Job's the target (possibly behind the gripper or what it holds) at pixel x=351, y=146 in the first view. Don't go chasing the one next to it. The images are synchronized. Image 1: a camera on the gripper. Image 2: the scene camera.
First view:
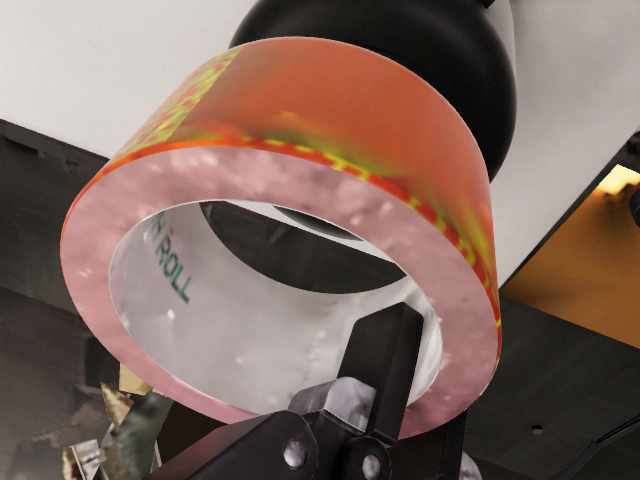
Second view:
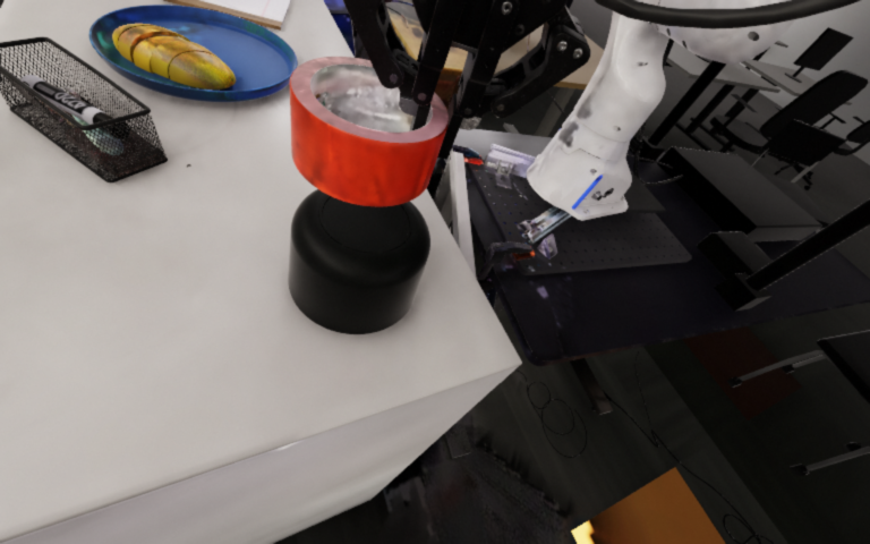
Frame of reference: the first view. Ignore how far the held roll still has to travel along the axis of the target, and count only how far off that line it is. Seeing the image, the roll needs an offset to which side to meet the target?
The right
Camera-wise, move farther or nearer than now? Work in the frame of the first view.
Farther
